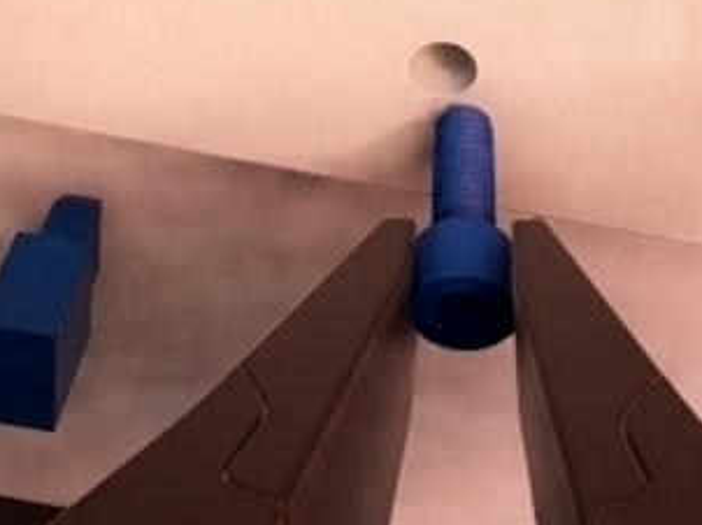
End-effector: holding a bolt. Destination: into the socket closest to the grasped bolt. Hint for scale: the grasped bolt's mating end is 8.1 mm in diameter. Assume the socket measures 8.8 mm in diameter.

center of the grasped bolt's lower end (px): x=463, y=127
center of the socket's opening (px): x=442, y=70
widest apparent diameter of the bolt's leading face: 59 px
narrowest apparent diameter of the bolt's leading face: 45 px
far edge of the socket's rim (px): x=441, y=96
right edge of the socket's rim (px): x=476, y=72
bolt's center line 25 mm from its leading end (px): x=463, y=288
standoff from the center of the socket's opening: 1 mm
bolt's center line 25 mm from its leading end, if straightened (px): x=459, y=286
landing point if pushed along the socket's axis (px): x=464, y=120

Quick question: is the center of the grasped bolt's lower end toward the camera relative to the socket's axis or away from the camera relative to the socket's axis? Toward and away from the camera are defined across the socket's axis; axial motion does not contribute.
away

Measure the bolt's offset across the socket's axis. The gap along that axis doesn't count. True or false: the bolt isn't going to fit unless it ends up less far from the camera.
True

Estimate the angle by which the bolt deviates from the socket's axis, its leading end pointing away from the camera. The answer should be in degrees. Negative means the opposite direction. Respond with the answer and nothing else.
-0.9
